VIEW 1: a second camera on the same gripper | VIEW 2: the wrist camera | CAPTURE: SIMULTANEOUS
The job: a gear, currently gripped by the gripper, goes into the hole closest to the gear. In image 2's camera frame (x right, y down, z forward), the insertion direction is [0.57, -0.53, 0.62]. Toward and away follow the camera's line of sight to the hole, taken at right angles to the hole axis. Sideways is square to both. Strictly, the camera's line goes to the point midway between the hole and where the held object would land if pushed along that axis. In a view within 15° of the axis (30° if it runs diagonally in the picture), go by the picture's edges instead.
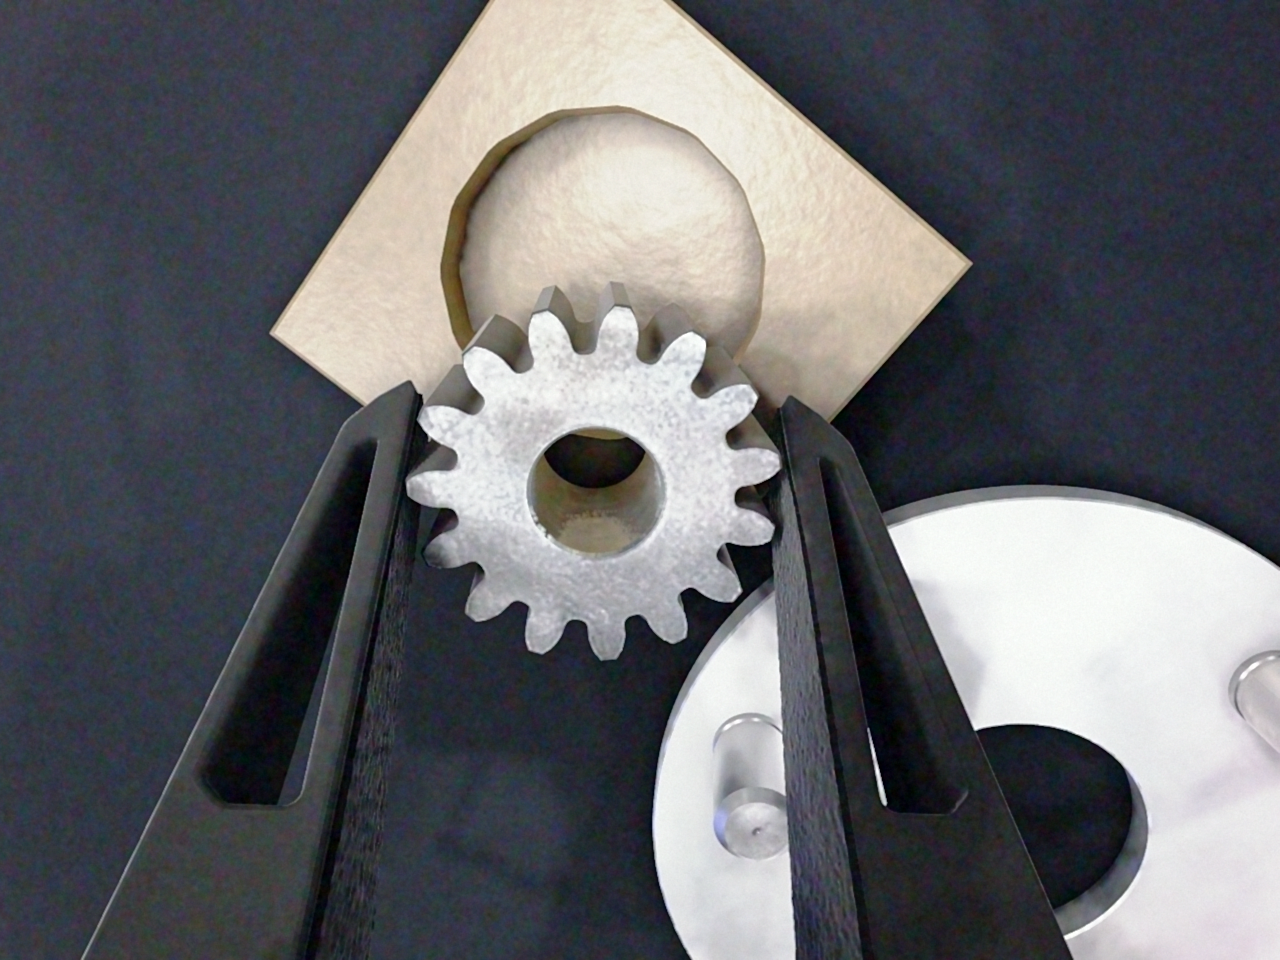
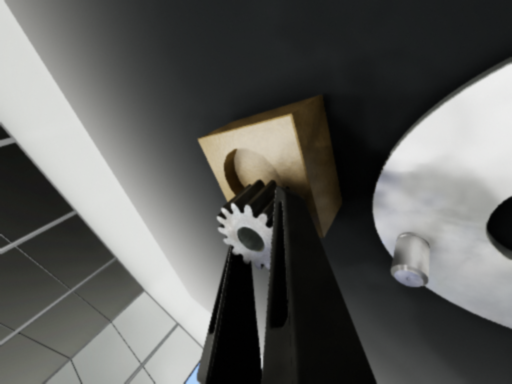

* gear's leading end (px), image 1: [594, 436]
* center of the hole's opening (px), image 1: [601, 280]
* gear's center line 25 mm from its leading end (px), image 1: [595, 493]
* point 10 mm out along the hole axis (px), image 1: [592, 286]
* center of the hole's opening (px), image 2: [251, 182]
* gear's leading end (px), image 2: [273, 211]
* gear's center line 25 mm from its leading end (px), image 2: [250, 239]
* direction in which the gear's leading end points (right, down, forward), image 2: [0.51, -0.48, 0.72]
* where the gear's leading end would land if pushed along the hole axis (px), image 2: [276, 207]
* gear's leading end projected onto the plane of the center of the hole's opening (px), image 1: [598, 429]

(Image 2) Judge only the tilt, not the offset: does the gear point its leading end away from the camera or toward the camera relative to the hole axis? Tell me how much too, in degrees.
away, 7°

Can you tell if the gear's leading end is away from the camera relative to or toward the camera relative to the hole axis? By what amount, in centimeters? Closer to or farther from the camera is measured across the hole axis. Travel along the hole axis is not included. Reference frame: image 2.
toward, 0.05 cm

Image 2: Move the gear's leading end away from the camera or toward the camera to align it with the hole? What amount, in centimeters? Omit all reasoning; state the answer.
away, 0.05 cm
